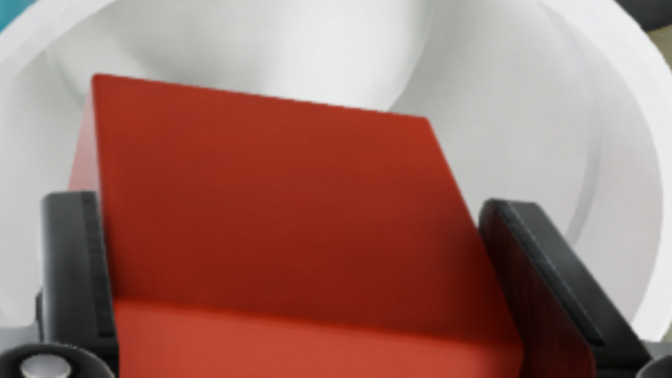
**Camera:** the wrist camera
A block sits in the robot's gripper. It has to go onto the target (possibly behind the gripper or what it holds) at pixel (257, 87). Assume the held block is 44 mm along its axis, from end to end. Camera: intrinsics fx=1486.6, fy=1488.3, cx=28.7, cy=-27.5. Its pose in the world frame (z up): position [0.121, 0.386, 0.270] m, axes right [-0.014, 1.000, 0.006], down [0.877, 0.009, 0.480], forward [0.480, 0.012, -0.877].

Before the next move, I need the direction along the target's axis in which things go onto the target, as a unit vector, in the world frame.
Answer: [0.00, 0.00, -1.00]
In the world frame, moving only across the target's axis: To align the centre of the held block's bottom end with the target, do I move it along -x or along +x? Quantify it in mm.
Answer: -x, 2.0 mm
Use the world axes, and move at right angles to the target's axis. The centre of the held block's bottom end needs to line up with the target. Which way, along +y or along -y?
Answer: +y
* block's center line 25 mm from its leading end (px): (250, 361)
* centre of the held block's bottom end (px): (224, 230)
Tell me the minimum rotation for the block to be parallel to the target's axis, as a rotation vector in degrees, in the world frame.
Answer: [0, 1, 0]
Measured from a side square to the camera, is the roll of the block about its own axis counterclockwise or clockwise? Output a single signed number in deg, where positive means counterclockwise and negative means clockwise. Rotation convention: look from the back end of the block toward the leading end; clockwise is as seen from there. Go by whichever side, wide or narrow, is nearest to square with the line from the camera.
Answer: -21.6
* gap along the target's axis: 31.6 mm
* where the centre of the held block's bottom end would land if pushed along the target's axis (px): (199, 98)
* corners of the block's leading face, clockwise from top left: (91, 68), (430, 114), (342, 374), (35, 337)
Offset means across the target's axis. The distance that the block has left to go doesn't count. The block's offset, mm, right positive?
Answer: -8.9 mm
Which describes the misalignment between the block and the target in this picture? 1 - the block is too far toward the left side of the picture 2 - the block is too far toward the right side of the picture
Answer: 1
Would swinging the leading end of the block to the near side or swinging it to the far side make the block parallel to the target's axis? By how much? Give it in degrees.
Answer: near side, 1.2°
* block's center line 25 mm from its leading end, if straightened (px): (250, 364)
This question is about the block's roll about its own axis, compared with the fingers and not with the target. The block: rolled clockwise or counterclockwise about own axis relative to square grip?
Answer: clockwise
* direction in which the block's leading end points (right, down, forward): [-0.01, -0.46, 0.89]
